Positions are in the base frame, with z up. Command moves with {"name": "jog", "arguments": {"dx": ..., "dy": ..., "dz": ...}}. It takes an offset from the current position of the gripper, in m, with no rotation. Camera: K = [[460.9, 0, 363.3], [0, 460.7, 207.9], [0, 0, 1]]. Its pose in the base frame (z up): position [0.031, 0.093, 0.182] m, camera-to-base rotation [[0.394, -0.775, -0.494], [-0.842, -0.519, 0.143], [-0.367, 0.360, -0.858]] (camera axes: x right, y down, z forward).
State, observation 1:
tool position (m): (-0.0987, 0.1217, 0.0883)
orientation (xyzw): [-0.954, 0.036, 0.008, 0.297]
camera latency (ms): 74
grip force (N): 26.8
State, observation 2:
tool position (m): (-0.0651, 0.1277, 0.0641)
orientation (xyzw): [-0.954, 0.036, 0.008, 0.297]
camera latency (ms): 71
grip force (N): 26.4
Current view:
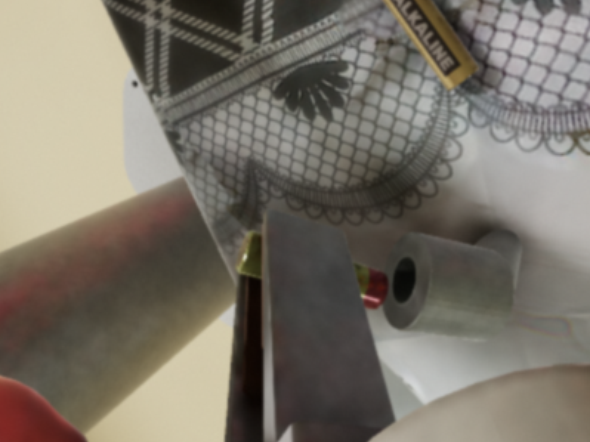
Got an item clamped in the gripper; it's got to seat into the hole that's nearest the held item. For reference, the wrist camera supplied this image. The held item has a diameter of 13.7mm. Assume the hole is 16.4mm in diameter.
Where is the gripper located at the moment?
(-0.0651, 0.1277, 0.0641)

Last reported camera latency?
71 ms

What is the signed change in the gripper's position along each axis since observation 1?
(0.0336, 0.0060, -0.0242)

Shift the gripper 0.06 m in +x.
{"name": "jog", "arguments": {"dx": 0.0600, "dy": 0.0000, "dz": 0.0000}}

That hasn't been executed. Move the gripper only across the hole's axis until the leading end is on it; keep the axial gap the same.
{"name": "jog", "arguments": {"dx": 0.0045, "dy": 0.0018, "dz": -0.0025}}
